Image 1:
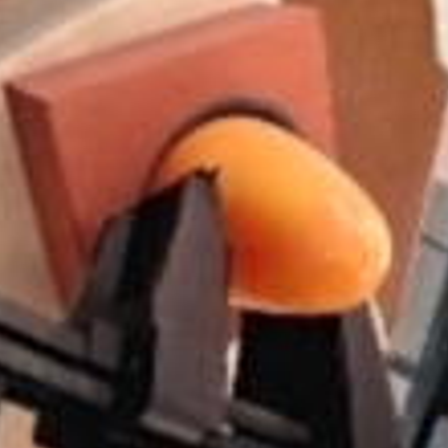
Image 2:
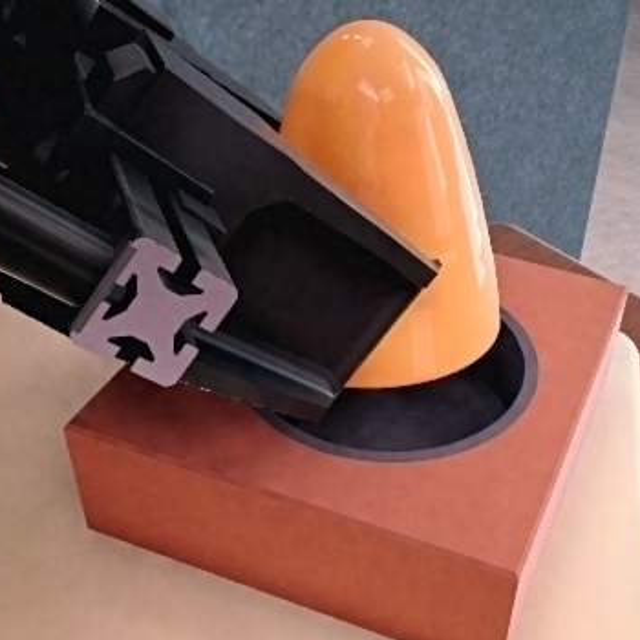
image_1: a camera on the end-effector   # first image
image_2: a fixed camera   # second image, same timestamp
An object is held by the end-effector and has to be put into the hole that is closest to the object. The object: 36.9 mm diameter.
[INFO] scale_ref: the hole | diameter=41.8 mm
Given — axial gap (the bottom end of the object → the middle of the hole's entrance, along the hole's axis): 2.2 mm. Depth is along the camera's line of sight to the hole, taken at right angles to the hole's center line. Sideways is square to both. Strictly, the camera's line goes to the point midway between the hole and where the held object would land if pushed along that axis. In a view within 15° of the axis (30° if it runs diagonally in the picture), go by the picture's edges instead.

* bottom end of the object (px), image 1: (228, 205)
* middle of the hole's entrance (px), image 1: (232, 206)
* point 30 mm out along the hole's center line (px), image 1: (333, 251)
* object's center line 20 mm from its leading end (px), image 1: (282, 229)
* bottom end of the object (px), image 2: (377, 332)
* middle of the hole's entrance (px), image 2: (387, 354)
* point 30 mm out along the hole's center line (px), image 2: (396, 176)
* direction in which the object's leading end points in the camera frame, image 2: [0.02, 0.84, 0.55]
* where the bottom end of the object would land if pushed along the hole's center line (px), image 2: (376, 343)
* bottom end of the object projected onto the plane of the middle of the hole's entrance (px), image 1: (222, 202)
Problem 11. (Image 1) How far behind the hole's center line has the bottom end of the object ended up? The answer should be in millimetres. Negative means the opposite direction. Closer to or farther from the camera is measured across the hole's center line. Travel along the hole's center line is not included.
-3.1
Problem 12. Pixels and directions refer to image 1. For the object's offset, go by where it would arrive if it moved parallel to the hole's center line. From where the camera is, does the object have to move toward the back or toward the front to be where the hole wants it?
back
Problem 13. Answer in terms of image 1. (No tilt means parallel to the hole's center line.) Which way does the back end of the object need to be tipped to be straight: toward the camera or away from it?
The back end needs to be tipped away from the camera.
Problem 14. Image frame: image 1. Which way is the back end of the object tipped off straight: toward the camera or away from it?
The back end is tipped toward the camera.
